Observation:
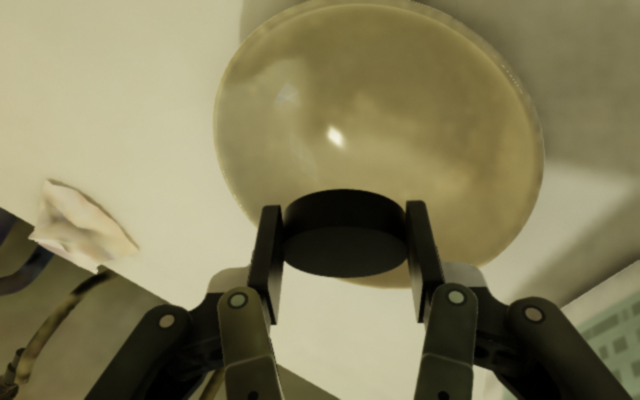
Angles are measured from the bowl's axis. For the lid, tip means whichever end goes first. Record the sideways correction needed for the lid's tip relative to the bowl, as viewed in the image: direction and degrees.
Right, 19°
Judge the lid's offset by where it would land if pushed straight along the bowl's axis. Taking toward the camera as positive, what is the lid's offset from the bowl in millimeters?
-7.8 mm
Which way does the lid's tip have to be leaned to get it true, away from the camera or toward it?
Away
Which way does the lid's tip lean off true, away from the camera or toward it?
Toward
